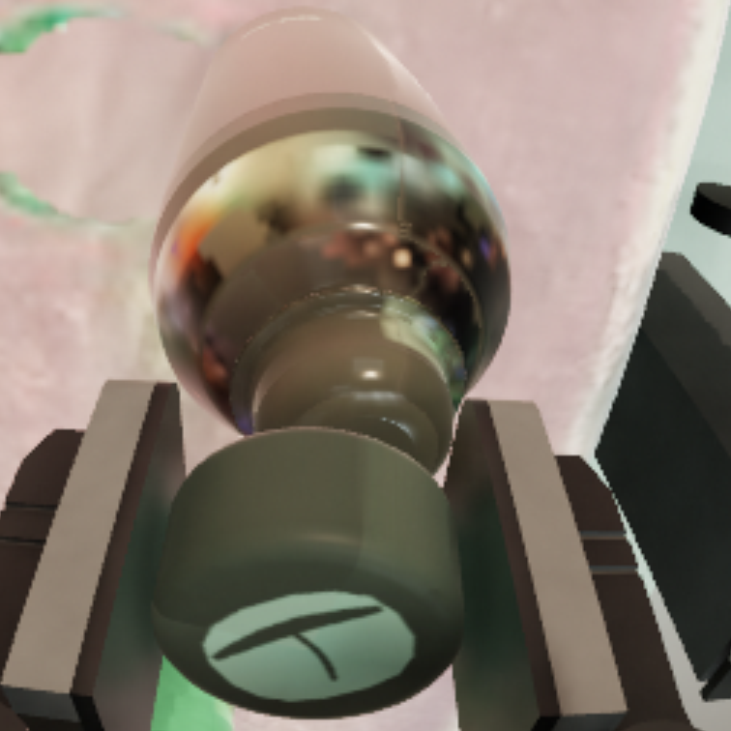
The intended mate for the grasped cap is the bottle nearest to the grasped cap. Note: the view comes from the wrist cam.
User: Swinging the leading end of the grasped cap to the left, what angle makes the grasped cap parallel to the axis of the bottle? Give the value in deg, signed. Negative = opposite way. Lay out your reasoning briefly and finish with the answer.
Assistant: Leading end at (313, 528)
10 mm back along its center line: (312, 605)
If it were straight, that would be at (321, 604)
The difference has a component of 9.4 px to the left
At about 10.57 px/mm, that's 9.4 / 10.57 = 0.9 mm
Its tail end leans asin(0.9 / 10) = 5° that way, so its leading end points to the right
Answer: 5

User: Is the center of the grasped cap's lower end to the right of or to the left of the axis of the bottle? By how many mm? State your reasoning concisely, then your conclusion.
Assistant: Leading end at (313, 528), bottle at (360, 461)
Gap along the axis ≈ 16.3 mm
Pushed straight on, it lands at (303, 429)
Its miss has a component of 51.9 px to the left
Scale that way ≈ 8.25 px/mm
Offset = 51.9 / 8.25 = 6.3 mm
Answer: left, 6.3 mm

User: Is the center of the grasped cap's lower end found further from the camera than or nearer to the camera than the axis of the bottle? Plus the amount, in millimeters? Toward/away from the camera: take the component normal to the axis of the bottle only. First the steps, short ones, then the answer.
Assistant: Leading end at (313, 528), bottle at (360, 461)
Gap along the axis ≈ 16.3 mm
Pushed straight on, it lands at (303, 429)
Its miss has a component of 39.8 px nearer to the camera
Scale that way ≈ 6.26 px/mm
Offset = 39.8 / 6.26 = 6.4 mm
Answer: nearer, 6.4 mm

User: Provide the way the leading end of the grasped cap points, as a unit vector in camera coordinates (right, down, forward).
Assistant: [0.02, -0.66, 0.75]

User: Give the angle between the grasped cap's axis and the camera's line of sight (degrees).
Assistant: 47°
